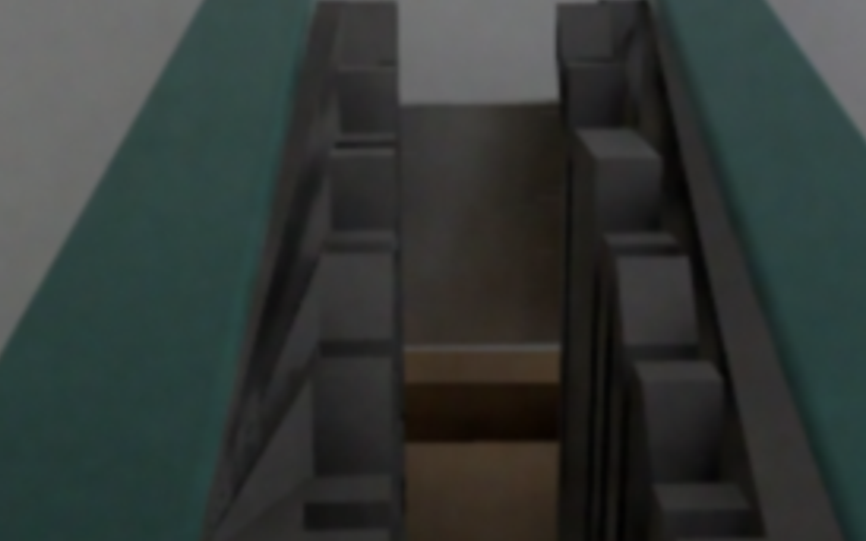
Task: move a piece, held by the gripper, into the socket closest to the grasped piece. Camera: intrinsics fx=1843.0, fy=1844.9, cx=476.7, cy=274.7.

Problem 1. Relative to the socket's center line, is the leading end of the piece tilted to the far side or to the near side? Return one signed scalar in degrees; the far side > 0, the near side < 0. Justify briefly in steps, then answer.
If it were straight, the piece would be seen about 60° from end-on
It's seen about 51° from end-on
Its tail end leans 60 - 51 = 9° to the near side, so its leading end points to the far side
Final answer: +9
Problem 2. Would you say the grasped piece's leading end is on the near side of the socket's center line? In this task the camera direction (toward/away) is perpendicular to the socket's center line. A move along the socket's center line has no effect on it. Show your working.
Leading end at (470, 314), socket at (471, 411)
Gap along the axis ≈ 7.1 mm
Pushed straight in, it lands at (469, 436)
Its miss has a component of 24.7 px to the near side
Scale that way ≈ 10.82 px/mm
Offset = 24.7 / 10.82 = 2.3 mm
Final answer: yes
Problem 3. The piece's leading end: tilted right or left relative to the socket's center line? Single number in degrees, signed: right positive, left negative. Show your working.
Leading end at (470, 314)
10 mm back along its center line: (471, 141)
If it were straight, that would be at (473, 124)
The difference has a component of 1.8 px left
At about 21.99 px/mm, that's 1.8 / 21.99 = 0.1 mm
Its tail end leans asin(0.1 / 10) = 1° that way, so its leading end points right
Final answer: +1
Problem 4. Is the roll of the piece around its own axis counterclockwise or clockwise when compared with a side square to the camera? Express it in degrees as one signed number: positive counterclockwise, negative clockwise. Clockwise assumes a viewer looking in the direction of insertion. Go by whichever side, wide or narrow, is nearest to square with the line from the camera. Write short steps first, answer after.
Across its leading end, its midline runs from (378, 316) to (562, 312)
Square to the camera, that would run from (379, 314) to (562, 314)
So it's rolled about 2° counterclockwise
Final answer: +2
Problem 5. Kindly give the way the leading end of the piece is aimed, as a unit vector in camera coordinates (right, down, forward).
[0.00, 0.79, 0.61]
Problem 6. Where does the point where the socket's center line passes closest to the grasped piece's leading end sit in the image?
(473, 291)
